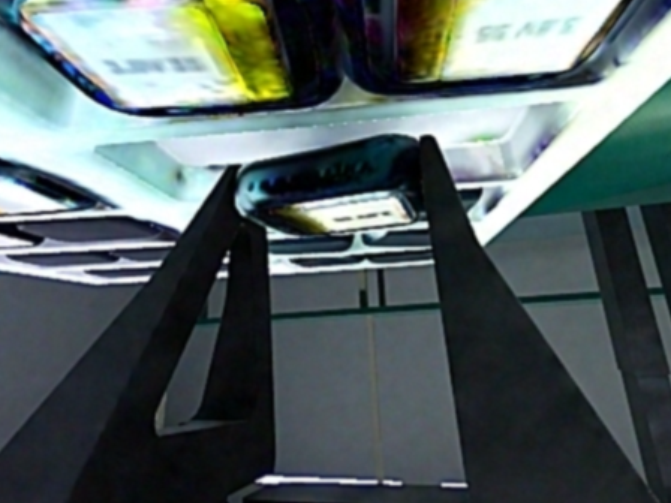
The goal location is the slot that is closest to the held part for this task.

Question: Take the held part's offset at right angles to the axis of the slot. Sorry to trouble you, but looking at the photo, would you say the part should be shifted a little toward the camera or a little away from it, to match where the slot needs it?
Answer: away

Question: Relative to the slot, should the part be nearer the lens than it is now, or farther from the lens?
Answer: Farther
